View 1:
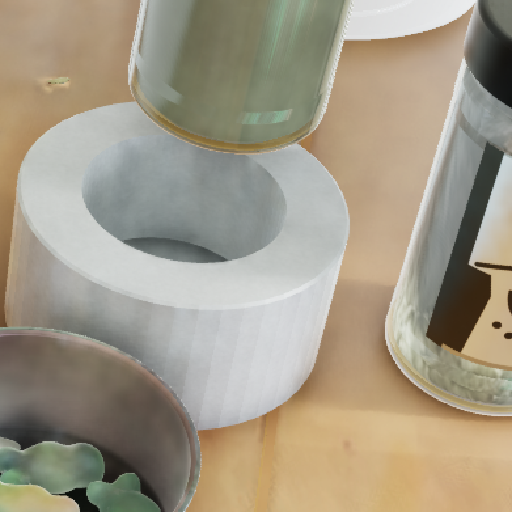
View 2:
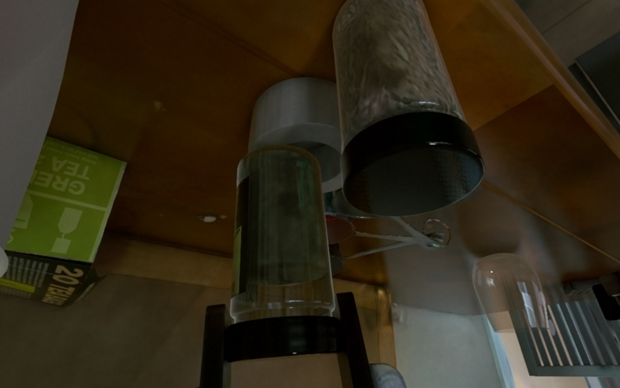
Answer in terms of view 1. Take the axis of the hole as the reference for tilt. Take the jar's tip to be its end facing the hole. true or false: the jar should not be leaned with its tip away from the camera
true

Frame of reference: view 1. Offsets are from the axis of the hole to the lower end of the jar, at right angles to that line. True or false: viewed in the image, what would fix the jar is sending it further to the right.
False

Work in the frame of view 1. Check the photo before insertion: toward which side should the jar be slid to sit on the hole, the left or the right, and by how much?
The left, 4.7 mm

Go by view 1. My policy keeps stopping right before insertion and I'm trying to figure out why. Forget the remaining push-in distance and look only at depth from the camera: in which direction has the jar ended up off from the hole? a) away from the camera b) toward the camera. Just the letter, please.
a
